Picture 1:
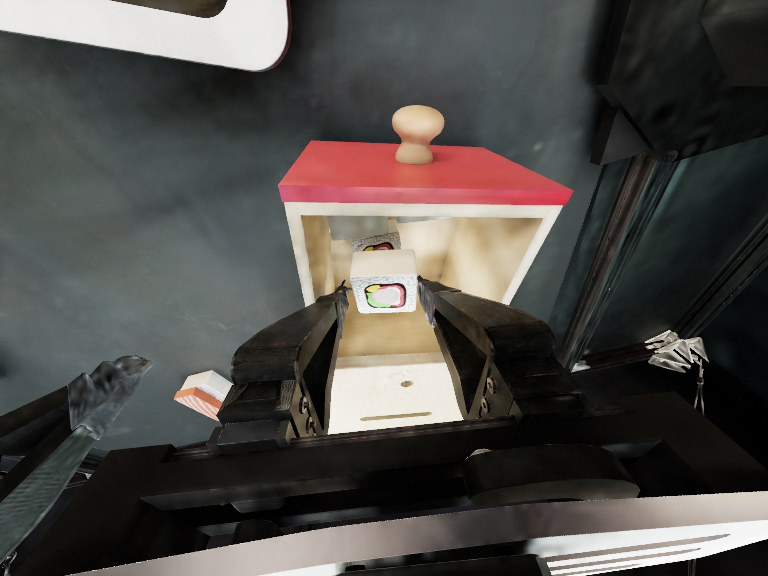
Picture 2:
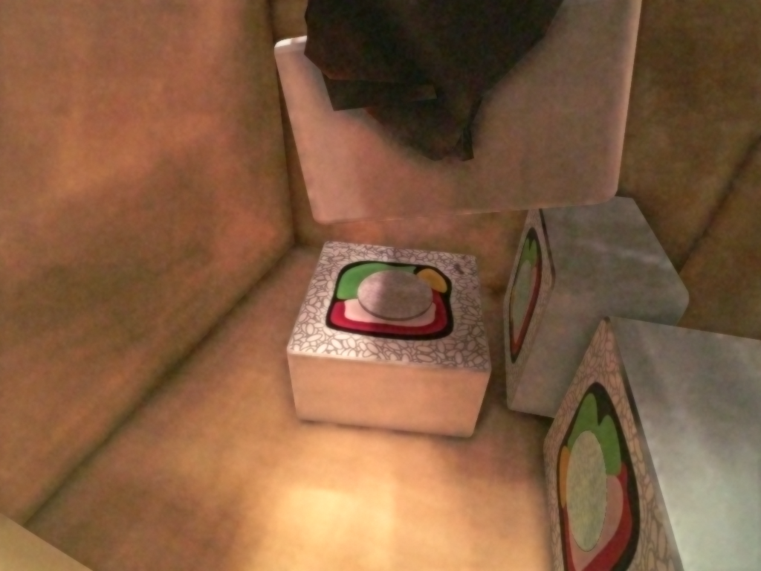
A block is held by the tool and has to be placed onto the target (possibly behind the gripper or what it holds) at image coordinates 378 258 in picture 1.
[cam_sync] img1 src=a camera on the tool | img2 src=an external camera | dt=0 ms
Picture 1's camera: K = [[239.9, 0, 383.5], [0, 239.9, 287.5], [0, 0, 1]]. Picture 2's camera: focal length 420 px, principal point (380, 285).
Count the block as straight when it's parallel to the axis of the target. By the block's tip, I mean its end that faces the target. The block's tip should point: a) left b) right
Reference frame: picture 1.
a
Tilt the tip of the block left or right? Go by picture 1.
Left
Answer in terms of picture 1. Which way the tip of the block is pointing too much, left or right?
It points too much to the right.
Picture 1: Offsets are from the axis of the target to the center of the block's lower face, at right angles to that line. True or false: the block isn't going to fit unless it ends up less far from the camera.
False
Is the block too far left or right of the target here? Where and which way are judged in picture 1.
right
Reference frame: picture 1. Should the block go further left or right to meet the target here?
left
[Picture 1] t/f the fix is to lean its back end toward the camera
true
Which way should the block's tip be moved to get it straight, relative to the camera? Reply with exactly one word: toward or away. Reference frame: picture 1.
away
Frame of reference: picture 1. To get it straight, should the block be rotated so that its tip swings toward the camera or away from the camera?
Away from the camera
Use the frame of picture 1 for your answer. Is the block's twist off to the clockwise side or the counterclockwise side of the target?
clockwise
